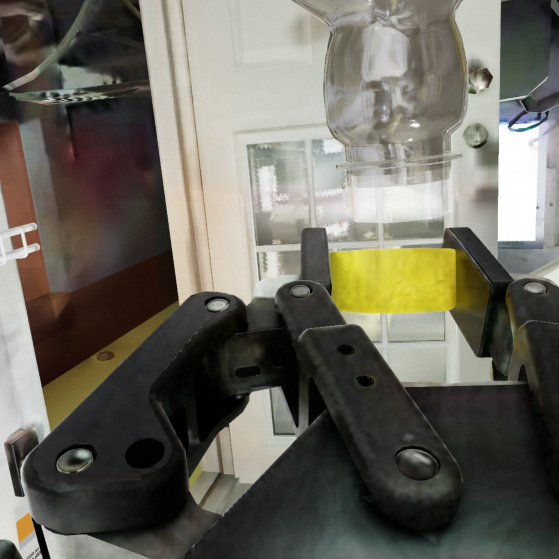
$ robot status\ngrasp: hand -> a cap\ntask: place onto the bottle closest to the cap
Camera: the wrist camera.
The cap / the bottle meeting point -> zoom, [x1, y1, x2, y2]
[250, 150, 490, 390]
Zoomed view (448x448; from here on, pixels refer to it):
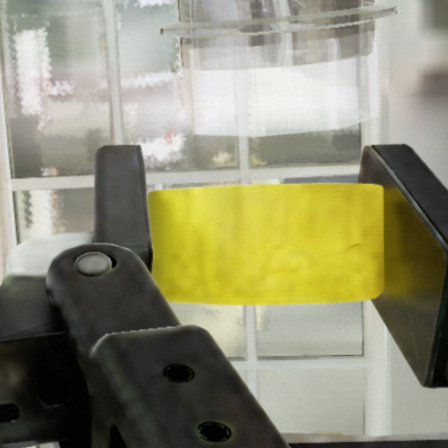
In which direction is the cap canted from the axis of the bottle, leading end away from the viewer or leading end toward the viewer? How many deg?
14° away
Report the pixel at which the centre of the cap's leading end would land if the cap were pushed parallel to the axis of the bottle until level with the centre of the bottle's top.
[260, 129]
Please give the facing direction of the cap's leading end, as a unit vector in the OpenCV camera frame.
[-0.02, -1.00, -0.01]
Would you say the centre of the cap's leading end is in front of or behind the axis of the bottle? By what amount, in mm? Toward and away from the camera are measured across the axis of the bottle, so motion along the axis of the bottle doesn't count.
6.8 mm in front
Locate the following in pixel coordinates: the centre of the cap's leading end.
[262, 189]
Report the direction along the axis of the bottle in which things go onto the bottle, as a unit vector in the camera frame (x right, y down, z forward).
[-0.08, -0.97, -0.23]
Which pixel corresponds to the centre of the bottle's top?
[279, 122]
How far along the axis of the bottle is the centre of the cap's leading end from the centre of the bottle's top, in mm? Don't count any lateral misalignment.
8.9 mm
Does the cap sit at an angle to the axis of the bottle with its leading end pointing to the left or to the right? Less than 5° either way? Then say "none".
none
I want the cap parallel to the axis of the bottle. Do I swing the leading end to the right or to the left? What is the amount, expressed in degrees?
1° left
